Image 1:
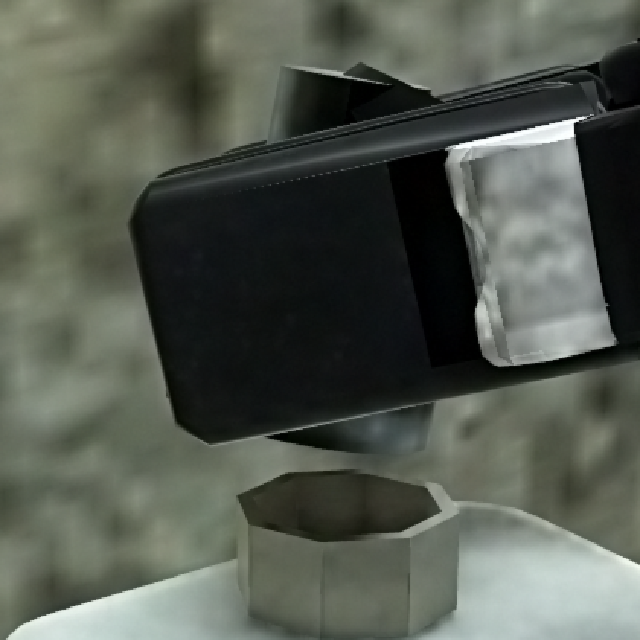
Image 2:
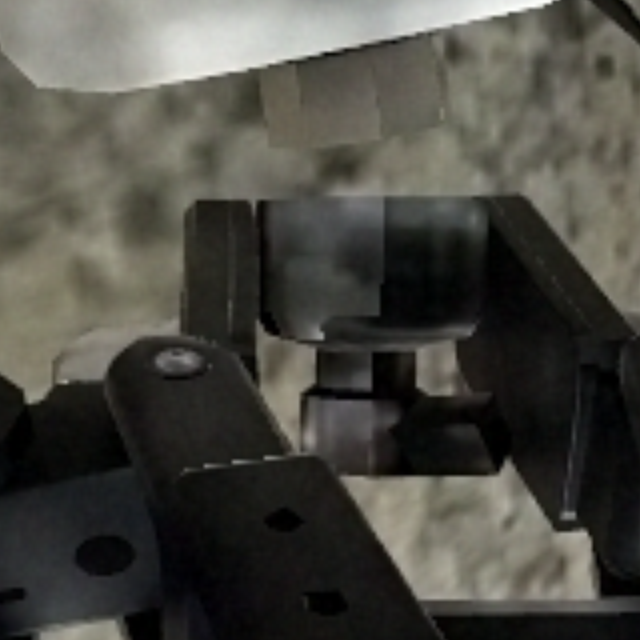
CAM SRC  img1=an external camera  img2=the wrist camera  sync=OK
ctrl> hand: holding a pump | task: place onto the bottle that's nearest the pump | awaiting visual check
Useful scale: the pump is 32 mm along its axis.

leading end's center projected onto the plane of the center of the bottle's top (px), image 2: x=361, y=127

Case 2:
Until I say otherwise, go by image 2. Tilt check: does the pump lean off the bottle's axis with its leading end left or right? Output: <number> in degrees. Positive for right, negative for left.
9.8
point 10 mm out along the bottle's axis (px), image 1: x=347, y=396
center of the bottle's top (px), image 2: x=361, y=132
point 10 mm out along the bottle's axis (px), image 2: x=374, y=224
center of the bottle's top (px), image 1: x=346, y=504
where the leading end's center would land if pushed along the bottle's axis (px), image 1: x=293, y=504
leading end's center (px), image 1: x=293, y=423
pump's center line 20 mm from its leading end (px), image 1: x=332, y=196
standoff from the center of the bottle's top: 0.0076 m
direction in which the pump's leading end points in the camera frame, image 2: [0.03, -1.00, -0.08]
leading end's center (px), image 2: x=371, y=195

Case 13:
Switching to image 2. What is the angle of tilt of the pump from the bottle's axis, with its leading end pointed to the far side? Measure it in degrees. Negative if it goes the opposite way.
9.3

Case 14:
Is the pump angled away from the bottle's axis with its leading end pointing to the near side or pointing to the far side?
far side

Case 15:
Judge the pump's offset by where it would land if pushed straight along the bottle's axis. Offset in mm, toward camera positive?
-4.6 mm

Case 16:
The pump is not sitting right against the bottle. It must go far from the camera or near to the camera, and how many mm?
Near to the camera, by 4.6 mm.
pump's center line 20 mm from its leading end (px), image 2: x=365, y=375

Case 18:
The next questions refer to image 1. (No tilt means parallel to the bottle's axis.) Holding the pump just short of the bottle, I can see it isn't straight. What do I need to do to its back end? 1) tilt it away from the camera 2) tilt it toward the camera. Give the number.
2

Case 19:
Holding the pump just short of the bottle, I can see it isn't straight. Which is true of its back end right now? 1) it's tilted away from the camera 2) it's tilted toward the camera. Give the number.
1
